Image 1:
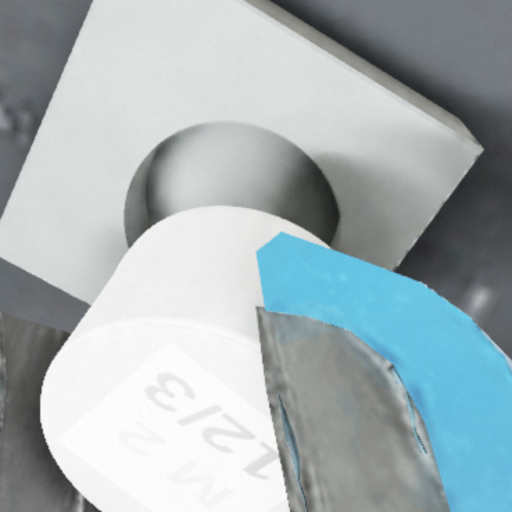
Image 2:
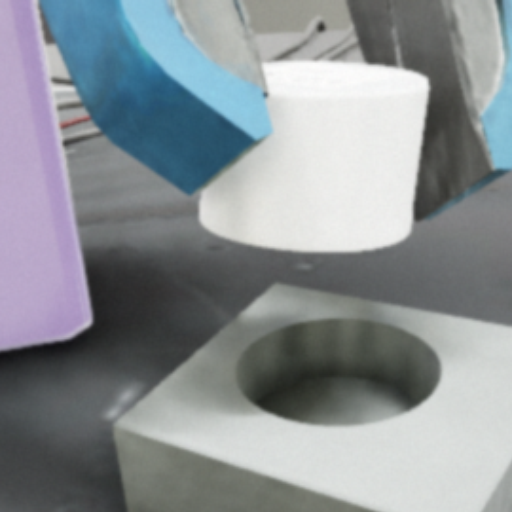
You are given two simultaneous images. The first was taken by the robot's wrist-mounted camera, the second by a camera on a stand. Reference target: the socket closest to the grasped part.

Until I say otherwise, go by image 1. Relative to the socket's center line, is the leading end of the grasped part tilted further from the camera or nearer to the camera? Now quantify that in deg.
nearer, 8°

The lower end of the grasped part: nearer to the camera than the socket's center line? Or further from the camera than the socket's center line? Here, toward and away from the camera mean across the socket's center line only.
further

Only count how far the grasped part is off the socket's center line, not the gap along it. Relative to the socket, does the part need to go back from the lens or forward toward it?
Forward toward the lens, 1 mm.

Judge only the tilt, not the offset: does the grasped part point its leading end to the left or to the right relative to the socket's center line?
right

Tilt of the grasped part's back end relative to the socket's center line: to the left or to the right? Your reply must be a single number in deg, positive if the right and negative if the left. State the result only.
-4
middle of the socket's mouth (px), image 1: (230, 230)
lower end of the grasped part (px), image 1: (241, 324)
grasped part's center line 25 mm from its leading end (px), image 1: (193, 442)
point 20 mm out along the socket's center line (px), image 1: (213, 272)
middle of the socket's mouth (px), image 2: (335, 367)
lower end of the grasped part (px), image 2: (303, 222)
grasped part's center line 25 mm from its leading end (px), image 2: (315, 86)
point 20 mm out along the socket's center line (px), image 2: (336, 283)
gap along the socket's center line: 32 mm
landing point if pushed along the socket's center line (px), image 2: (305, 361)
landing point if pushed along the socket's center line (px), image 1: (262, 245)
